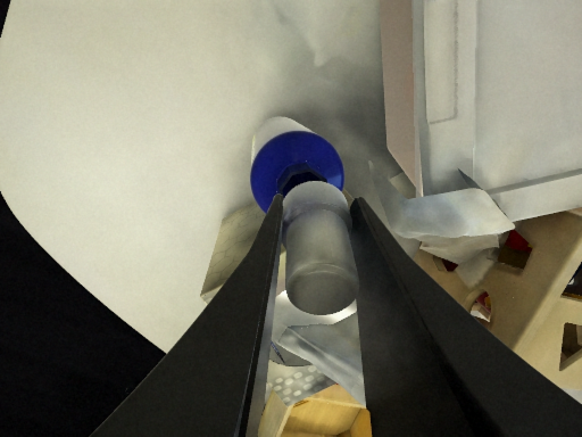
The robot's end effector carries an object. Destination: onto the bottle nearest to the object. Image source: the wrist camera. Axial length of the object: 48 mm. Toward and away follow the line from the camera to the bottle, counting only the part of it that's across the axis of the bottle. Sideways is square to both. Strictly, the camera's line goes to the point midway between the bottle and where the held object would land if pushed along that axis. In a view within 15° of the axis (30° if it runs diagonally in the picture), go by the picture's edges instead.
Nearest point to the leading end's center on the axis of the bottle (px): (308, 201)
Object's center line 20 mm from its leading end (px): (317, 238)
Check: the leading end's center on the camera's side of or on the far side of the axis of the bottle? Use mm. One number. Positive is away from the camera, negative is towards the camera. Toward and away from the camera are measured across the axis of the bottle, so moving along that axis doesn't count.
5
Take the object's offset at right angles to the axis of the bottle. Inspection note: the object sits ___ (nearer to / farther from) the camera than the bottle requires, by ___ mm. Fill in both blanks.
Farther from, 5 mm
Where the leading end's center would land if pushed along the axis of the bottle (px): (310, 203)
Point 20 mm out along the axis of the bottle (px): (312, 208)
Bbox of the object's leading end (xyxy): [281, 180, 347, 238]
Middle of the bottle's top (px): (304, 194)
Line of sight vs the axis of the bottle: 18.7°
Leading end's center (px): (314, 211)
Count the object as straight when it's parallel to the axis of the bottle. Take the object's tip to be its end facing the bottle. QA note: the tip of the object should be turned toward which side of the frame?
Left
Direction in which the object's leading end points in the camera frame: [0.00, -0.54, 0.84]
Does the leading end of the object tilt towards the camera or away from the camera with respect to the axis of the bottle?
Towards
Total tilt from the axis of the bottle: 12.9°
